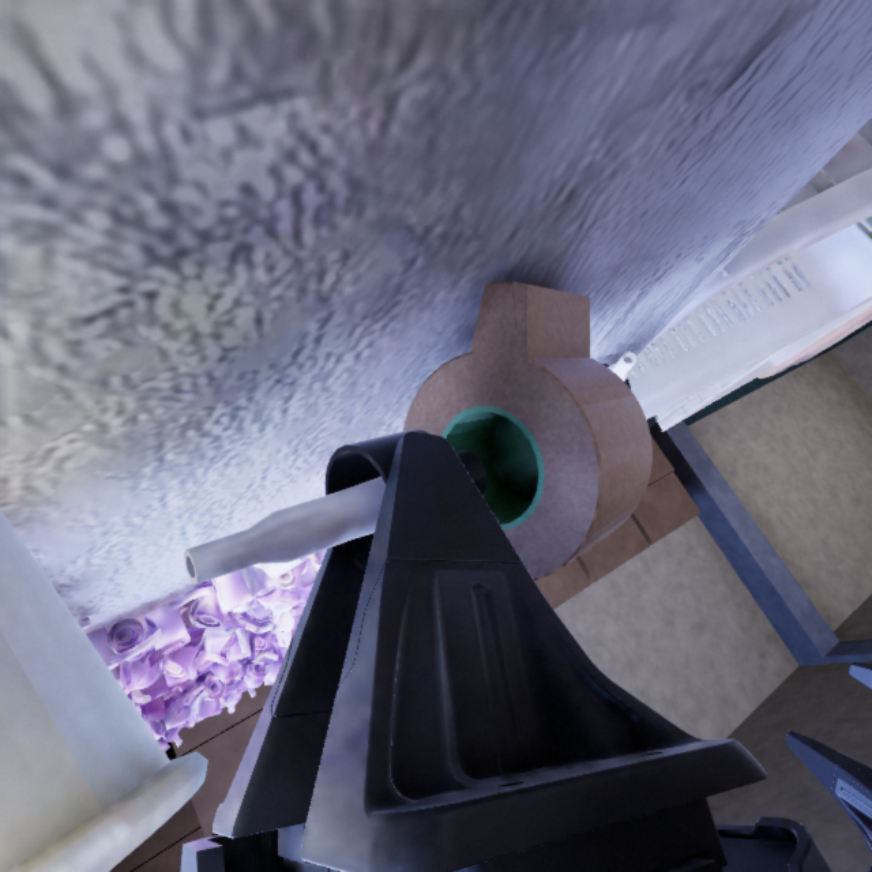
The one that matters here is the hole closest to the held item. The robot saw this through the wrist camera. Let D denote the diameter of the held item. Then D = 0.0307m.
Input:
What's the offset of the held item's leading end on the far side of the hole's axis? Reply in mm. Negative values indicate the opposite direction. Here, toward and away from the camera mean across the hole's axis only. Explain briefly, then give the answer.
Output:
Leading end at [468, 474], hole at [486, 468]
Gap along the axis ≈ 8.9 mm
Pushed straight in, it lands at [486, 468]
Its miss has a component of 0.2 px nearer to the camera
Scale that way ≈ 2.91 px/mm
Offset = 0.2 / 2.91 = 0.1 mm
Answer: -0.1
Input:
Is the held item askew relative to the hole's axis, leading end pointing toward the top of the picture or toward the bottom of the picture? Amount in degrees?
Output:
up, 1°
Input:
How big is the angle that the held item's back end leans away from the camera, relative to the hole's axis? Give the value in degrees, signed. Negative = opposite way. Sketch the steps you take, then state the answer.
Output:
Leading end at [468, 474]
50 mm back along its center line: [300, 530]
If it were straight, that would be at [323, 519]
The difference has a component of 28.5 px further from the camera
At about 2.98 px/mm, that's 28.5 / 2.98 = 9.6 mm
Its back end leans asin(9.6 / 50) = 11° that way, so its leading end points nearer to the camera
Answer: +11
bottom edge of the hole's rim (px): [504, 524]
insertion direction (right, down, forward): [0.62, -0.12, 0.77]
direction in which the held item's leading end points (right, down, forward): [0.74, -0.19, 0.64]
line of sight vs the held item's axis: 48°
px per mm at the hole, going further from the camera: 2.9
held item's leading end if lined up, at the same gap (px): [468, 474]
